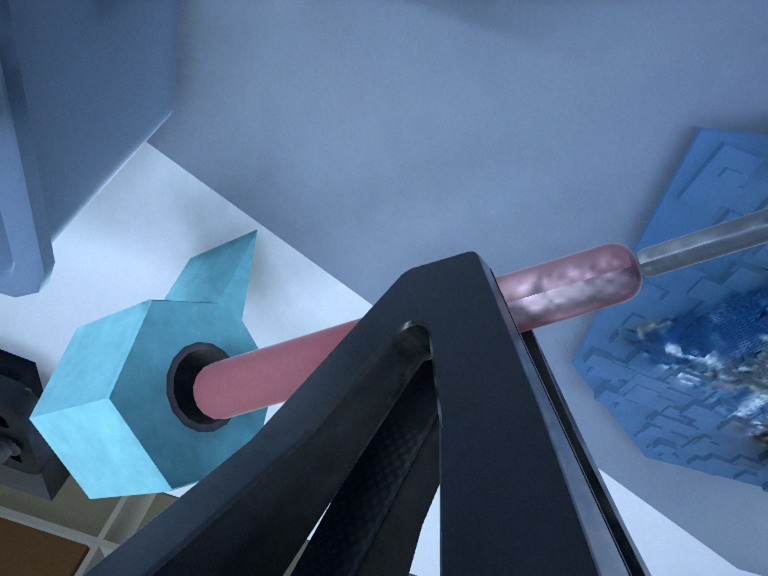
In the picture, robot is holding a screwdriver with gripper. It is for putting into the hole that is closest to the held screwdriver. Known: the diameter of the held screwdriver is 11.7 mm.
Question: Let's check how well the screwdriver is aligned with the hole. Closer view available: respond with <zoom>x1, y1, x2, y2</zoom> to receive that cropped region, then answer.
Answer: <zoom>150, 310, 330, 490</zoom>
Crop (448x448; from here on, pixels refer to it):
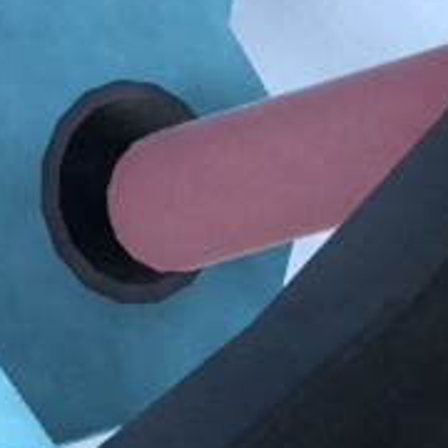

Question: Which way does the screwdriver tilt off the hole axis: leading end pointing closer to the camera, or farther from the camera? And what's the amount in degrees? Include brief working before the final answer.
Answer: If it were straight, the screwdriver would be seen about 40° from end-on
It's seen about 40° from end-on
Its tail end leans 40 - 40 = 0°
=> 0°

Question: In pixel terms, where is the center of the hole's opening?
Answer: [139, 189]

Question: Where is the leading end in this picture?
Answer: [151, 207]

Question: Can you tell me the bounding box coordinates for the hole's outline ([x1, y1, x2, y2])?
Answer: [58, 98, 211, 284]

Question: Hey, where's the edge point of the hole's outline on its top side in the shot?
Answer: [121, 97]

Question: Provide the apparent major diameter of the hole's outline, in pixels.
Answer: 186

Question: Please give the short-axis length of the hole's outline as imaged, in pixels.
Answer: 151

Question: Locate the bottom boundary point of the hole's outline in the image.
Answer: [156, 283]

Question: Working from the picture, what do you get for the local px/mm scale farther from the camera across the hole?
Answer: 9.7

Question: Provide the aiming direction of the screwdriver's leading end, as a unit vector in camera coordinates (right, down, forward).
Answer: [-0.82, 0.30, 0.48]

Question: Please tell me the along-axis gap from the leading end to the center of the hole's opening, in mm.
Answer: 1.4

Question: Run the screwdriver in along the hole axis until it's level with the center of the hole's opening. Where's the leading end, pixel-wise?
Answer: [141, 209]

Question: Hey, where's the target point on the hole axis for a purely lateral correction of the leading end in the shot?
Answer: [149, 187]

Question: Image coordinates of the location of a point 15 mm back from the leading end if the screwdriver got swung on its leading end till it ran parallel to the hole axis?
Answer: [280, 178]
